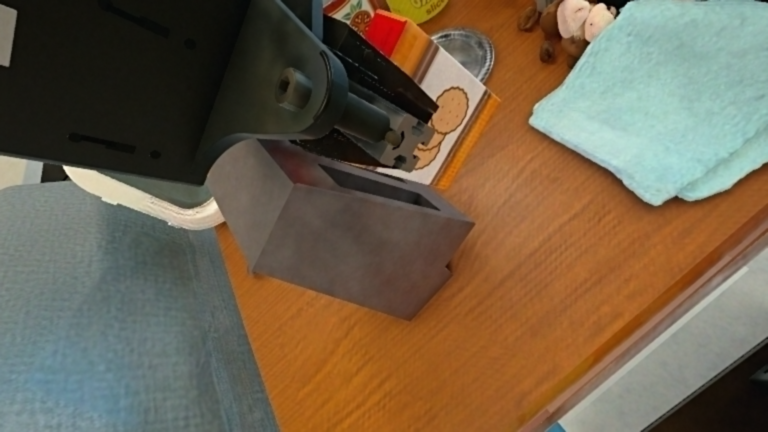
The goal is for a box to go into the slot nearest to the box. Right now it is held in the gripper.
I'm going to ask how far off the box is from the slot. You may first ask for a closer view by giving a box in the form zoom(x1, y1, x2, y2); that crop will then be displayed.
zoom(190, 0, 470, 280)
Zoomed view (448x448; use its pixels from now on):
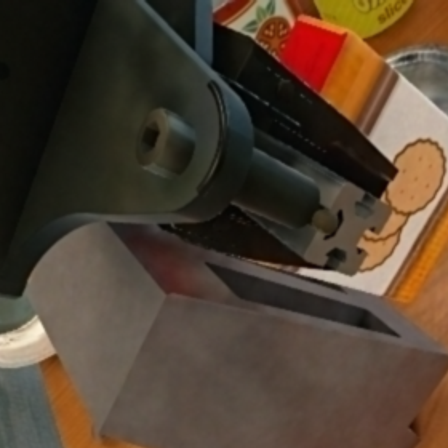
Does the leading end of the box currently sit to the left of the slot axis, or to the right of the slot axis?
Left
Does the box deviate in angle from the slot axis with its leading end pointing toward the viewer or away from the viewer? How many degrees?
Away, 1°
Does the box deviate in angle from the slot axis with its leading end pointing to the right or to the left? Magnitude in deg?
Right, 2°
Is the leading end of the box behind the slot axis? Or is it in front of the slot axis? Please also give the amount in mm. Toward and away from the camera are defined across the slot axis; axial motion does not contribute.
In front, 4.7 mm
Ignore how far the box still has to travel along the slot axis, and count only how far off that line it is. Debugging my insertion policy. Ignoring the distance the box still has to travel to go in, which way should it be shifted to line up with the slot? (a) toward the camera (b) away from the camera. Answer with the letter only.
b
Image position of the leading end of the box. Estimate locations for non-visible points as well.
(323, 271)
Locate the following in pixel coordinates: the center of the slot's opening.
(317, 305)
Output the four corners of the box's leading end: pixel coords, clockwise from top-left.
(201, 225), (376, 279), (412, 305), (239, 259)
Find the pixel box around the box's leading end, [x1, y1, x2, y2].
[201, 225, 412, 305]
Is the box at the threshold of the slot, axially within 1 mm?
No
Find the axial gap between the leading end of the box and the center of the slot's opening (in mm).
10.0 mm
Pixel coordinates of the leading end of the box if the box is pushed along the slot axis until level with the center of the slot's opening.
(305, 302)
